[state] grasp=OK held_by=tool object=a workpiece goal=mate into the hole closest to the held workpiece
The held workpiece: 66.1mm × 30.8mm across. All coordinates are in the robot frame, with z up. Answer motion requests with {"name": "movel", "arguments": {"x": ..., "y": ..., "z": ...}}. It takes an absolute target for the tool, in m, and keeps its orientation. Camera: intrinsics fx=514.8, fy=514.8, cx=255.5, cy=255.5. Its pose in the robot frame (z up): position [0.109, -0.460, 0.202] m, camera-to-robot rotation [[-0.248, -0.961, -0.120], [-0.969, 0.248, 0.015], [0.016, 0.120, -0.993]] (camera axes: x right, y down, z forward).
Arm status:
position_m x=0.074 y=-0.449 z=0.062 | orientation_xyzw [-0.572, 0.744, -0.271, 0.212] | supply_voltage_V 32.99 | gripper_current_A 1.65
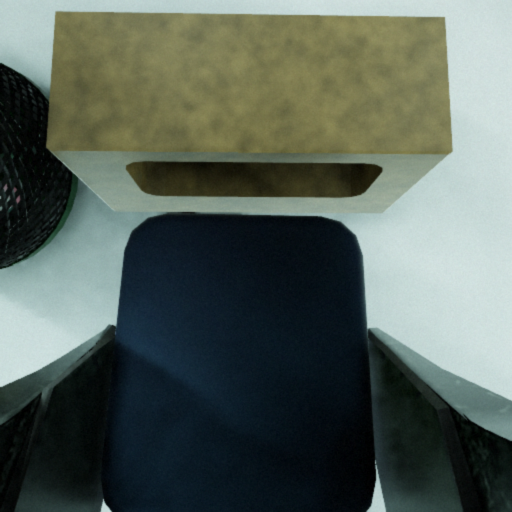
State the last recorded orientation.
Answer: [-0.572, 0.744, -0.271, 0.212]
